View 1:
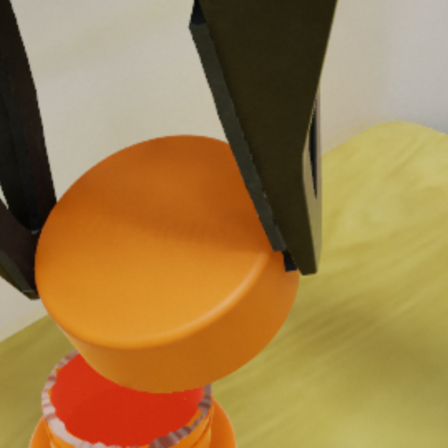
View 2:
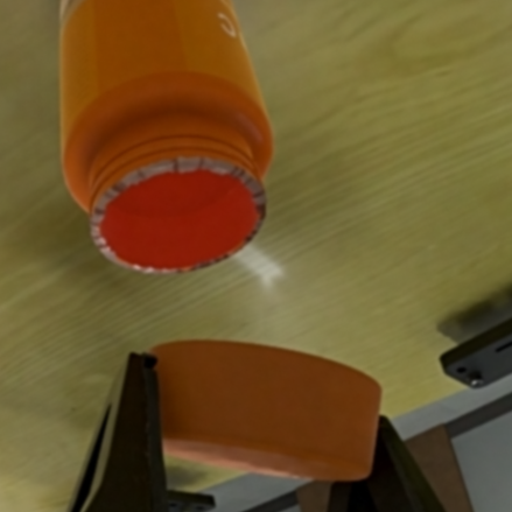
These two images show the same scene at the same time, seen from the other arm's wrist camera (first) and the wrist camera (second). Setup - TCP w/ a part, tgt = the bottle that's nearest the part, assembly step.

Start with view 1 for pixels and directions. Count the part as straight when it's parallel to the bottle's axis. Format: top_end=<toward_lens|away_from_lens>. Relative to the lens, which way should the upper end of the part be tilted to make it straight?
top_end=away_from_lens

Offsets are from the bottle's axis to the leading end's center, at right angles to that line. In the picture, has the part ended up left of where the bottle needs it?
No

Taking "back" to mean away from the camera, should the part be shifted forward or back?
back

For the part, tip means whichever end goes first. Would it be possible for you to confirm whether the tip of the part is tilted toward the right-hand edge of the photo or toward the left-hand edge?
It is tilted toward the right-hand edge.

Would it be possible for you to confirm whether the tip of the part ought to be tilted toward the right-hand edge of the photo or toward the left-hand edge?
It ought to be tilted toward the left-hand edge.
